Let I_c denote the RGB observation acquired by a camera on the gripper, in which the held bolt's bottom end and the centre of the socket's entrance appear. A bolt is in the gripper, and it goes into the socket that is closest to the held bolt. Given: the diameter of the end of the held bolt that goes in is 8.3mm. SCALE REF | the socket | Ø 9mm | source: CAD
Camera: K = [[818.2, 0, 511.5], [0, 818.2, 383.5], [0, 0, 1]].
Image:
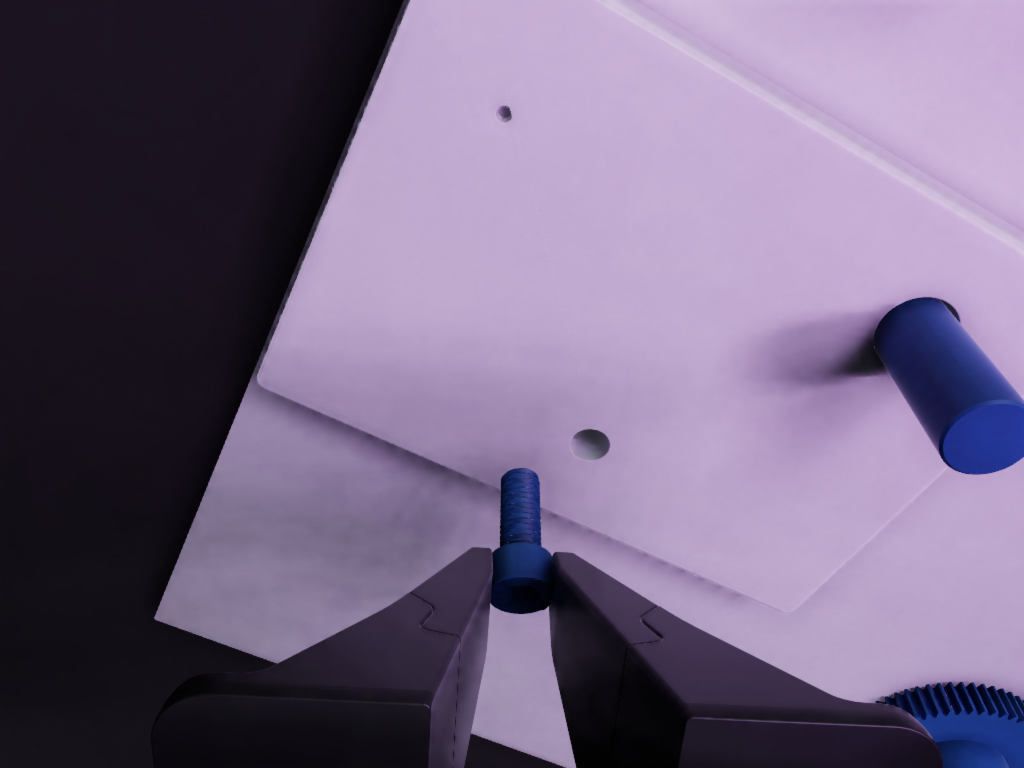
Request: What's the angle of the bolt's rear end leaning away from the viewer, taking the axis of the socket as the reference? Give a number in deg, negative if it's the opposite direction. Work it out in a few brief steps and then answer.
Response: If it were straight, the bolt would be seen about 40° from end-on
It's seen about 50° from end-on
Its rear end leans 50 - 40 = 10° away from the viewer, so its leading end points toward the viewer
=> 10
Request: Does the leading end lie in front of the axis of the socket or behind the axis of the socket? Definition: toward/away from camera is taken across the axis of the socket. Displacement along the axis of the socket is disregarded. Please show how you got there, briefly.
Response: Leading end at [520, 480], socket at [589, 445]
Gap along the axis ≈ 17.8 mm
Pushed straight in, it lands at [523, 430]
Its miss has a component of 13.0 px toward the viewer
Scale that way ≈ 3.46 px/mm
Offset = 13.0 / 3.46 = 3.8 mm
=> in front
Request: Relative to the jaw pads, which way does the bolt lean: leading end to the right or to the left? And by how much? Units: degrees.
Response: left, 1 degree
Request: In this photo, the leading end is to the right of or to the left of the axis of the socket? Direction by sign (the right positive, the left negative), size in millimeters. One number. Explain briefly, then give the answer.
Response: Leading end at [520, 480], socket at [589, 445]
Gap along the axis ≈ 17.8 mm
Pushed straight in, it lands at [523, 430]
Its miss has a component of 66.1 px to the left
Scale that way ≈ 4.33 px/mm
Offset = 66.1 / 4.33 = 15.3 mm
=> -15.3
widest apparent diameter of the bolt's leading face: 39 px
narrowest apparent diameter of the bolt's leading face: 25 px
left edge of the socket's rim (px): [570, 445]
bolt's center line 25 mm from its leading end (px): [522, 582]
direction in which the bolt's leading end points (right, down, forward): [-0.01, -0.69, 0.73]
